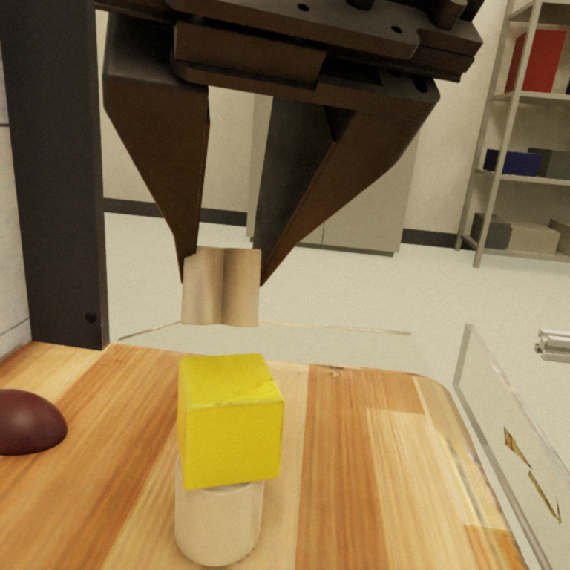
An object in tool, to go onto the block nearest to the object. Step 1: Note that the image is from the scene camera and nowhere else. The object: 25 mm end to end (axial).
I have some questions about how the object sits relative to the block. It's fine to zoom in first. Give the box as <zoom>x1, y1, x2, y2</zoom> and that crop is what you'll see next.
<zoom>130, 210, 350, 430</zoom>
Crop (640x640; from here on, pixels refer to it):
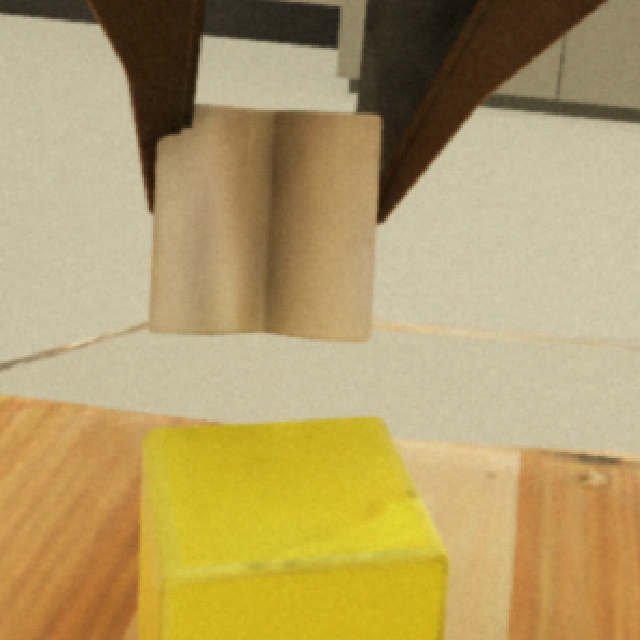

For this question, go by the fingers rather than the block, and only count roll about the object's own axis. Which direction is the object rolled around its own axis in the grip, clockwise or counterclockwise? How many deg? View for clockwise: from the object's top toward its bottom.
13° clockwise

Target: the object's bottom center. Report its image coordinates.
(265, 326)

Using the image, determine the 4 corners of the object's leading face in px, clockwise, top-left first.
(145, 333), (173, 311), (366, 320), (371, 343)

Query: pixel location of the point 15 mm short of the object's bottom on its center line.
(271, 198)

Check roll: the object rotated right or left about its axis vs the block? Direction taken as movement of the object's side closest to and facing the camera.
Left

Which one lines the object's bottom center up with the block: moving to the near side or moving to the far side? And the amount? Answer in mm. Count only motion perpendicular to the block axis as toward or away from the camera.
20 mm to the near side

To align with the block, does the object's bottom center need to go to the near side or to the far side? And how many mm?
20 mm to the near side

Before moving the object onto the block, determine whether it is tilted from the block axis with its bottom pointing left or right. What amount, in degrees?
0°

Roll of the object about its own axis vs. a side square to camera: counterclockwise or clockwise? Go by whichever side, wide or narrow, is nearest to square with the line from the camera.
Clockwise

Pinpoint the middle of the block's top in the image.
(287, 484)

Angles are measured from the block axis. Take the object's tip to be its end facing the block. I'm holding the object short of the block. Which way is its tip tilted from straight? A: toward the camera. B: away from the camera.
A

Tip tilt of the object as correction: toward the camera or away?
As correction, the tip should be tilted 18° away from the camera.

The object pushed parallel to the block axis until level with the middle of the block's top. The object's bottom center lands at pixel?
(262, 396)

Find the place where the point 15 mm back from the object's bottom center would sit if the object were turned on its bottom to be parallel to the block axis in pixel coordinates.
(270, 205)

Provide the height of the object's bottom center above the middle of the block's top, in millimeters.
9

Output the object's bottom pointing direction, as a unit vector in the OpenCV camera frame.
[-0.05, 1.00, 0.02]
